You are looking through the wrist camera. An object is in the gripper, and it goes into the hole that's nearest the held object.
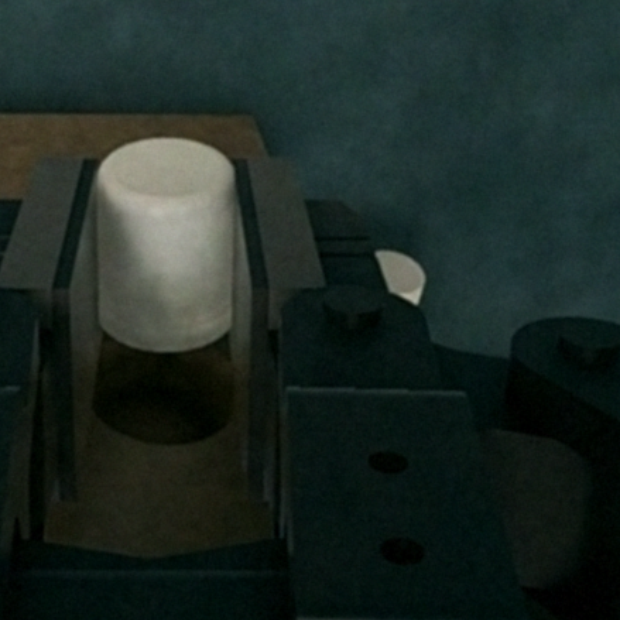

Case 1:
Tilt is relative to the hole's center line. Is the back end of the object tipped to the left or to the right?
left

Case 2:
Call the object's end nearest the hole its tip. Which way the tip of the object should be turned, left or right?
It should be turned to the left.

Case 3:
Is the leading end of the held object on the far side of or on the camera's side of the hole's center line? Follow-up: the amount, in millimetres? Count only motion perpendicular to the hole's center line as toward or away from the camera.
far side, 6 mm

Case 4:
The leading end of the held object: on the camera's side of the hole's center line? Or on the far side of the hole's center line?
far side

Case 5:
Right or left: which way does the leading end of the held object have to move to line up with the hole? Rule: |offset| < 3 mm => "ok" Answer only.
ok

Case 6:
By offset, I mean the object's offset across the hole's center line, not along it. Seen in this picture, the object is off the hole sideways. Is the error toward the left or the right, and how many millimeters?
Toward the left, 1 mm

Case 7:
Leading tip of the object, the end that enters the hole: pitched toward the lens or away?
Toward the lens

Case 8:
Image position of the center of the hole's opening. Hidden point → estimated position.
(161, 385)

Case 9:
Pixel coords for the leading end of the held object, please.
(166, 308)

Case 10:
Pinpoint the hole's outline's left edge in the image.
(82, 372)

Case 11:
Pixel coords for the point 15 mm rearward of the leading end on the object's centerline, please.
(166, 197)

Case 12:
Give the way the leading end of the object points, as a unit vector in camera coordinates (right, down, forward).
[-0.02, 0.83, 0.55]

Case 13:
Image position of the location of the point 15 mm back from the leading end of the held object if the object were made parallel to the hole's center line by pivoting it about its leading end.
(183, 206)

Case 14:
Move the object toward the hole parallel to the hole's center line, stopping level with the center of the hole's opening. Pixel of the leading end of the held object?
(160, 344)
